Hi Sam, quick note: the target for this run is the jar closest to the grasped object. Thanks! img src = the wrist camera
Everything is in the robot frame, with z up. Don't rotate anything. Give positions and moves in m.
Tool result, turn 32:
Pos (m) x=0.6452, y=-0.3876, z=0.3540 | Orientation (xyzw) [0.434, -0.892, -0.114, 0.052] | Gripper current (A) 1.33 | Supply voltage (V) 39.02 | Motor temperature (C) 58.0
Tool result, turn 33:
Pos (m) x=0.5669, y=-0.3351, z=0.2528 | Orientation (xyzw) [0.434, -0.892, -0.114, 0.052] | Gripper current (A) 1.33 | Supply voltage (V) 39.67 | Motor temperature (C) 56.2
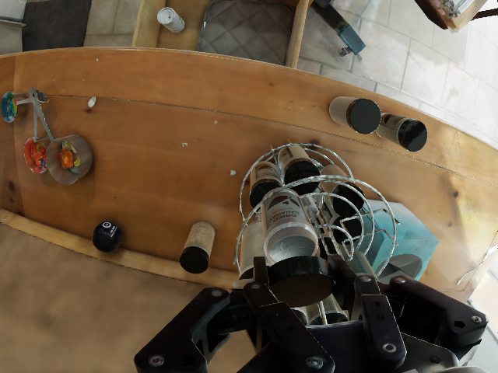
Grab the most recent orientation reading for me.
[0.434, -0.892, -0.114, 0.052]
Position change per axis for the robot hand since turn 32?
x=-0.0783, y=0.0525, z=-0.1012
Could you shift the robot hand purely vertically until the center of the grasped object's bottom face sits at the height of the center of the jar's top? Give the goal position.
x=0.5669, y=-0.3351, z=0.2237
